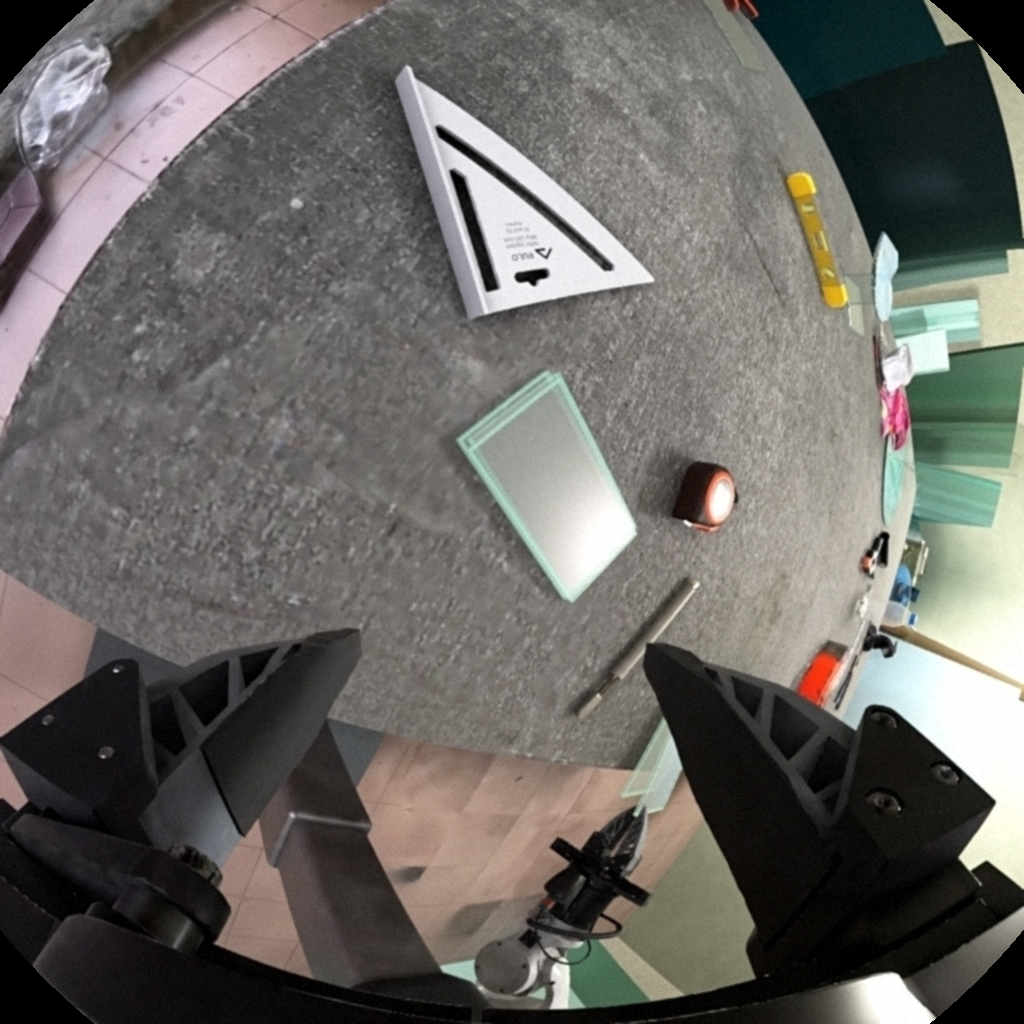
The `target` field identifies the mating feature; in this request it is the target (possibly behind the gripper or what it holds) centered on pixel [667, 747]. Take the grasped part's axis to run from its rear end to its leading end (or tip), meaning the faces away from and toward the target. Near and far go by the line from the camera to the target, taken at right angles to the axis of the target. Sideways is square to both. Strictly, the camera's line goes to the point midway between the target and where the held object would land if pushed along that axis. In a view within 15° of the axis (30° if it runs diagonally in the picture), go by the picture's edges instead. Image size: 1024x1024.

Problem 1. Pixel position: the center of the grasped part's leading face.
(670, 759)
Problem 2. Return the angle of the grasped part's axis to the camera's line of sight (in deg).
71°
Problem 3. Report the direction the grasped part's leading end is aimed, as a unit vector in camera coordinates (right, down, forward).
[-0.66, -0.10, 0.74]
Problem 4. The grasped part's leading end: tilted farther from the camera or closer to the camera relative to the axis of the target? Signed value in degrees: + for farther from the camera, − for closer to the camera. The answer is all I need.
-4
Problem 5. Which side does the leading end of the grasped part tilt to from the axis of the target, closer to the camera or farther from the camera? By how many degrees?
Closer, 4°
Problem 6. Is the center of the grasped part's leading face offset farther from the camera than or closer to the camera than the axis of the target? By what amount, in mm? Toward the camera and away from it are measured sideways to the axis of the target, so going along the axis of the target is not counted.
Unclear from this view: somewhere between 16.0 mm closer and 2.0 mm closer. I'd look again from closer, or from another side.
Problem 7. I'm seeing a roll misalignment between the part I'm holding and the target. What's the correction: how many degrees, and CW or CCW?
3° CCW
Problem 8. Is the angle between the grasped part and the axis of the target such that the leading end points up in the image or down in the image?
Down
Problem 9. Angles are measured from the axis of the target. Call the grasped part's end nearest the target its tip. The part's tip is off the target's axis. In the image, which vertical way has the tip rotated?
Down
